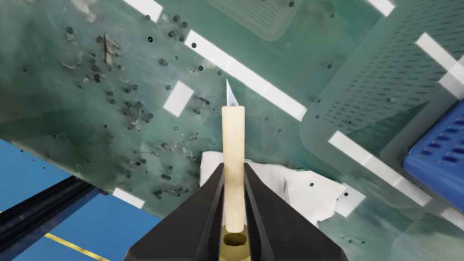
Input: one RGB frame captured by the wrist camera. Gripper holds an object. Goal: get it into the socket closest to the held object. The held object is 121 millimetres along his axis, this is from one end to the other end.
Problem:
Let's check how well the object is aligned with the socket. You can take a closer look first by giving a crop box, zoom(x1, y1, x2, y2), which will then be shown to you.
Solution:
zoom(180, 151, 290, 261)
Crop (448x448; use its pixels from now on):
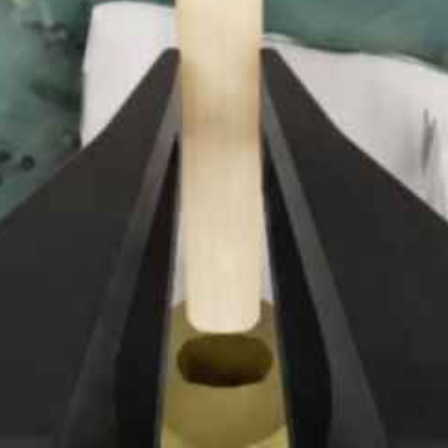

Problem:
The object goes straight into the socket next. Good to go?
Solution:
Yes. It's lined up and straight, so guide it straight in.

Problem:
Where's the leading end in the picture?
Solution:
(223, 321)

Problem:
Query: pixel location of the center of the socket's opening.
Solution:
(224, 359)

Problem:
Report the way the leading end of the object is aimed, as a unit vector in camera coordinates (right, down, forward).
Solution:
[0.02, 0.97, 0.25]

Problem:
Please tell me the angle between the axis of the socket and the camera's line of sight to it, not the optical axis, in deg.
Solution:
39

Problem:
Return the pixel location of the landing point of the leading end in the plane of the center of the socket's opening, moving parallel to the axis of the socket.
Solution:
(224, 366)
